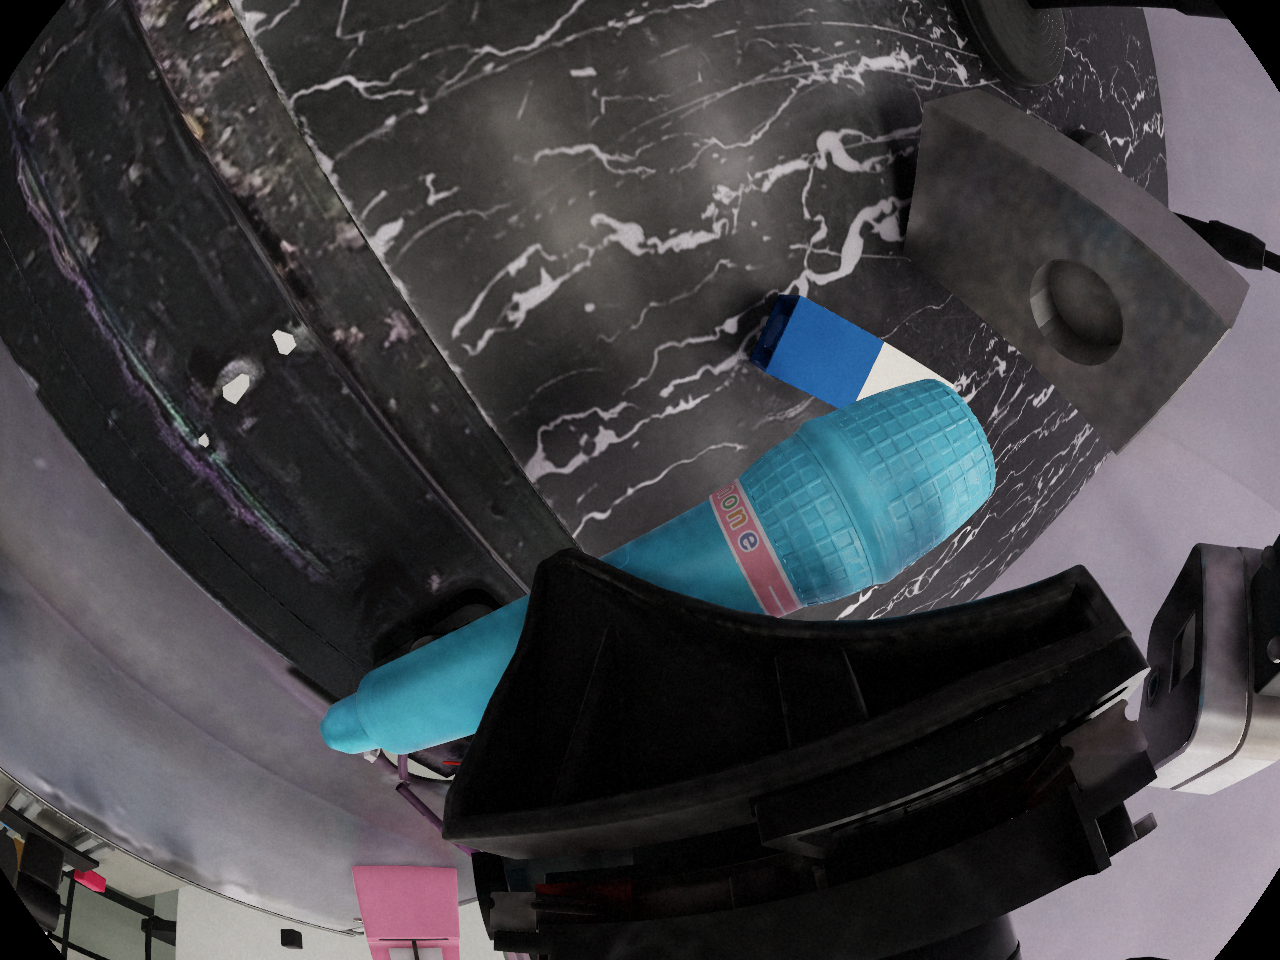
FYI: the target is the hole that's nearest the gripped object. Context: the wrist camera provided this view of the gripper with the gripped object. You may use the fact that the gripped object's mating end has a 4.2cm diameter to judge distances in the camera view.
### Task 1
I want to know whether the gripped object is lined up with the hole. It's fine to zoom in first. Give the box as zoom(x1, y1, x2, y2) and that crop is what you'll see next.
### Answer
zoom(550, 60, 1210, 720)
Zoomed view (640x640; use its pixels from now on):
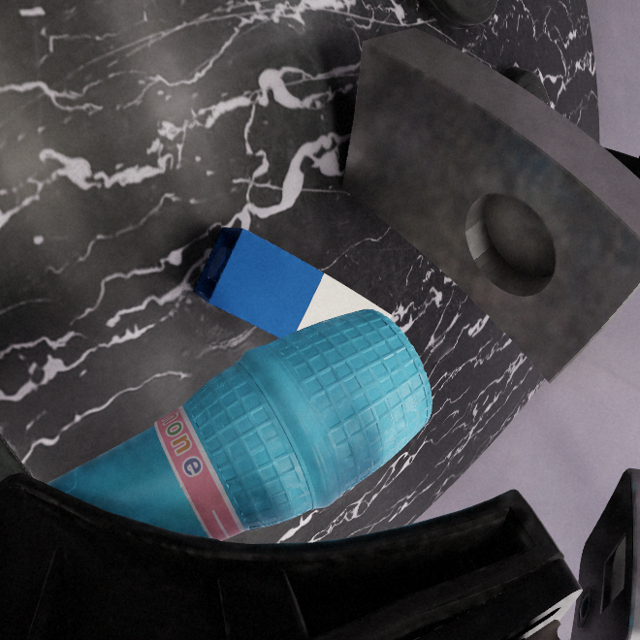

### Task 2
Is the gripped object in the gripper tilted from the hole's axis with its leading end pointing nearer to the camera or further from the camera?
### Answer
Nearer

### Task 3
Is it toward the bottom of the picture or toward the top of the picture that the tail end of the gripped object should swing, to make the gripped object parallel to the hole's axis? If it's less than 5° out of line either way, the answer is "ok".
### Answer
Down

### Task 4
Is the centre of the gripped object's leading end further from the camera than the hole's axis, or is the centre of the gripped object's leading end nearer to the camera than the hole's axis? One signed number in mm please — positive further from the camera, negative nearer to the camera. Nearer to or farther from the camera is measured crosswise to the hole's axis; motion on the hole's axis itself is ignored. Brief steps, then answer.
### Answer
Leading end at (398,364), hole at (509,245)
Gap along the axis ≈ 93.1 mm
Pushed straight in, it lands at (537,238)
Its miss has a component of 26.9 px nearer to the camera
Scale that way ≈ 1.91 px/mm
Offset = 26.9 / 1.91 = 14.1 mm
Final answer: -14.1
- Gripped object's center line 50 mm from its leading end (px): (244,451)
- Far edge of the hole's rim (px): (481,271)
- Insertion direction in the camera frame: [0.84, -0.53, 0.05]
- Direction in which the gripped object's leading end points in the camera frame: [0.87, -0.47, -0.18]
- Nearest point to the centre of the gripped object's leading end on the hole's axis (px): (367,365)
